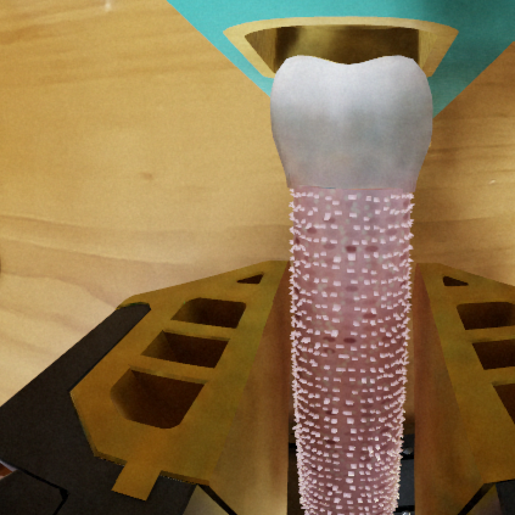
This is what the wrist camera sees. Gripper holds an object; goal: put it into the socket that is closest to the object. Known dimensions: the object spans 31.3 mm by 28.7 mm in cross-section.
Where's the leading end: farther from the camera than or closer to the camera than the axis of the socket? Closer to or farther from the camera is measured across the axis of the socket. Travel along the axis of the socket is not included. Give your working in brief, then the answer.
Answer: Leading end at [356, 68], socket at [343, 57]
Gap along the axis ≈ 1.6 mm
Pushed straight in, it lands at [356, 61]
Its miss has a component of 3.9 px farther from the camera
Scale that way ≈ 1.41 px/mm
Offset = 3.9 / 1.41 = 2.8 mm
Answer: Farther

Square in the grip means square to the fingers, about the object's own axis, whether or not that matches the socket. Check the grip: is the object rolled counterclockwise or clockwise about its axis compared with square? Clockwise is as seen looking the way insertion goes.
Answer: Counterclockwise

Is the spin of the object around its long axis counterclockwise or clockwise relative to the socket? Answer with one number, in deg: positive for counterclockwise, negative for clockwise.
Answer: 4

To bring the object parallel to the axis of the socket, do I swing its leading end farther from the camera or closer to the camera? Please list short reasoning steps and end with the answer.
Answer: If it were straight, the object would be seen about 75° from end-on
It's seen about 80° from end-on
Its rear end leans 80 - 75 = 5° farther from the camera, so its leading end points closer to the camera
Answer: Farther

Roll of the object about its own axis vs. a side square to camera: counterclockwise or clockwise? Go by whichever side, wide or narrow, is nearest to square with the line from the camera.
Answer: Counterclockwise

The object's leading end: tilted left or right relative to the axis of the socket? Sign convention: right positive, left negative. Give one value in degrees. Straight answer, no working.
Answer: 1

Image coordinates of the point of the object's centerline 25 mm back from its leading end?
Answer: [354, 194]

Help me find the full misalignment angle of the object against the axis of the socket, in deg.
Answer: 5
